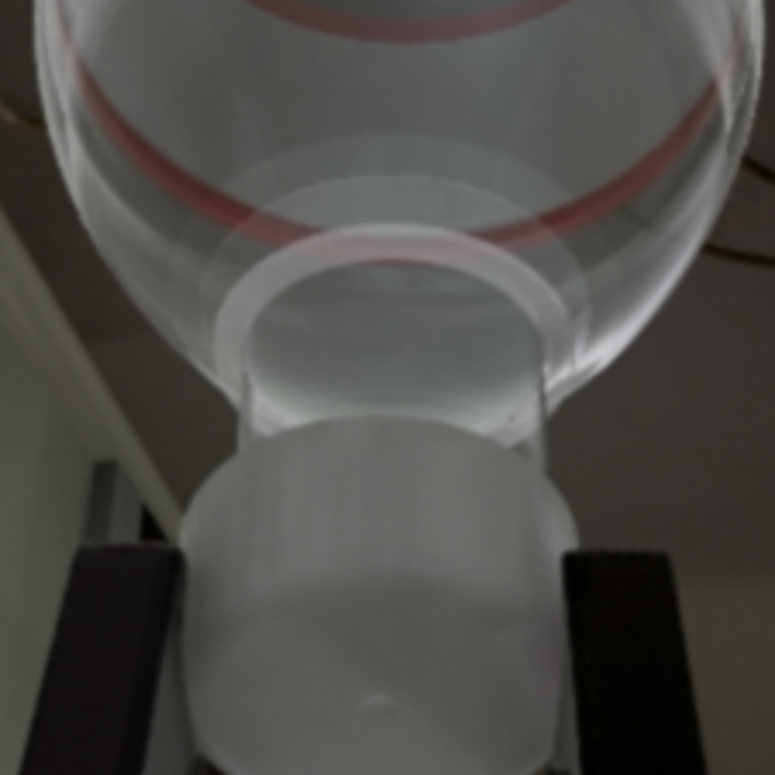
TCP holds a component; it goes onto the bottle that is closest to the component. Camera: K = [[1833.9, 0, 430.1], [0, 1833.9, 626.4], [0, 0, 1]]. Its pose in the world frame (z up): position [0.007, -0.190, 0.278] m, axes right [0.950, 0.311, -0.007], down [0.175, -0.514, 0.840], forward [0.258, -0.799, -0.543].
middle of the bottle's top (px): (394, 366)
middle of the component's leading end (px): (379, 560)
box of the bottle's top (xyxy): [212, 235, 576, 477]
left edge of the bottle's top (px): (211, 361)
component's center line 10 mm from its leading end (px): (378, 674)
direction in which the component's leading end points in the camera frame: [-0.01, -0.77, 0.64]
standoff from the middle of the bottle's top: 23.7 mm
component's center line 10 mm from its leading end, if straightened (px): (376, 684)
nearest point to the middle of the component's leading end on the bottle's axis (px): (388, 616)
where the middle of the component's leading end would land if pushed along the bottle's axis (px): (386, 304)
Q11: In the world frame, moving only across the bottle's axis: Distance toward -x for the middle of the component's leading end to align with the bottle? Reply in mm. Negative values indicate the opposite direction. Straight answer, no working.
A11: -2.7
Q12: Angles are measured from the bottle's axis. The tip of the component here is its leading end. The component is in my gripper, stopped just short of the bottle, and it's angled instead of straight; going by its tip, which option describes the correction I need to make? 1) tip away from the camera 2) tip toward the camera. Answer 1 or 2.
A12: 2
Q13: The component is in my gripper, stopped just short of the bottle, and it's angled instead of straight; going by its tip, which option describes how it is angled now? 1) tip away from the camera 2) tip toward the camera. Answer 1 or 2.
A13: 1
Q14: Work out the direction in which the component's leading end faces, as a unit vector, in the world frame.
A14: [0.02, -0.12, -0.99]
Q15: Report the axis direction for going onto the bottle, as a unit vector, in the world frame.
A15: [0.00, 0.00, -1.00]
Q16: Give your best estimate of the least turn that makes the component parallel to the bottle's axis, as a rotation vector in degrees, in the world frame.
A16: [7, 1, 0]
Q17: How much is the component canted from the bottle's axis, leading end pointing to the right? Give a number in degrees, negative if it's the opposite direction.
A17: -1
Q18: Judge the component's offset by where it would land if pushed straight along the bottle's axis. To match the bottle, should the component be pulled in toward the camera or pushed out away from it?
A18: Pushed out
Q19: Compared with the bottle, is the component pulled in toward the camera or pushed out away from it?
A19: Pulled in
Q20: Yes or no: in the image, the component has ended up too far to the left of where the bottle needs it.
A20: Yes
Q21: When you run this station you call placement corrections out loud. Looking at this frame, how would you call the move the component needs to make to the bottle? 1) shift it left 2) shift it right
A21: 2
